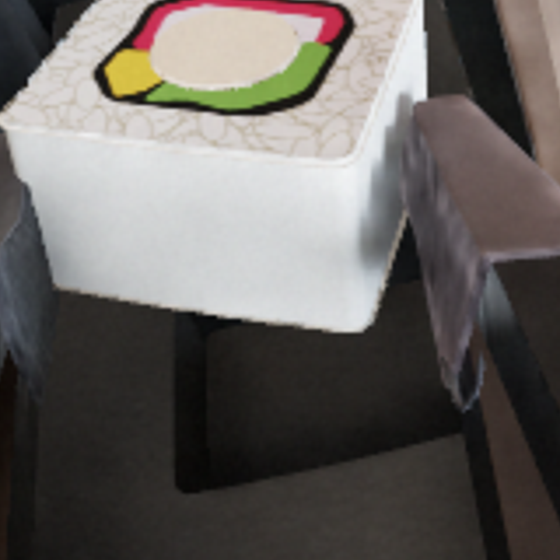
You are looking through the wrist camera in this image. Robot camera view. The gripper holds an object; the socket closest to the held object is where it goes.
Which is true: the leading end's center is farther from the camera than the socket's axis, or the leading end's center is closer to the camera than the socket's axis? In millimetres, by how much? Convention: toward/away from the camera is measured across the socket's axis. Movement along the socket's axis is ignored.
0.0 mm

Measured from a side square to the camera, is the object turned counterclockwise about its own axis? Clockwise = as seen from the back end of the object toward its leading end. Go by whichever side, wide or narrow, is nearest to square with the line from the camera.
No

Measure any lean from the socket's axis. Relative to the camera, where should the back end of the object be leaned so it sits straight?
Toward the camera

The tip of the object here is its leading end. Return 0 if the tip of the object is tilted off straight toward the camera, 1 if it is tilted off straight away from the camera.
0

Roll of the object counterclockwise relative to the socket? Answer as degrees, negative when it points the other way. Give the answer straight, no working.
-18.9

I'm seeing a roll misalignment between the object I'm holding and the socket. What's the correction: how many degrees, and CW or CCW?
18.9° CCW

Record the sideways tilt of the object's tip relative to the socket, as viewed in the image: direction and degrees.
Left, 12.9°
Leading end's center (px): (246, 206)
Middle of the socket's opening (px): (313, 347)
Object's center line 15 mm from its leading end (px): (231, 99)
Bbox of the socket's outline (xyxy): [172, 209, 486, 497]
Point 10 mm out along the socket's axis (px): (290, 300)
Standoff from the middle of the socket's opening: 27.4 mm
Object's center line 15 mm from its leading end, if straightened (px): (203, 112)
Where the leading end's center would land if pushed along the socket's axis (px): (314, 347)
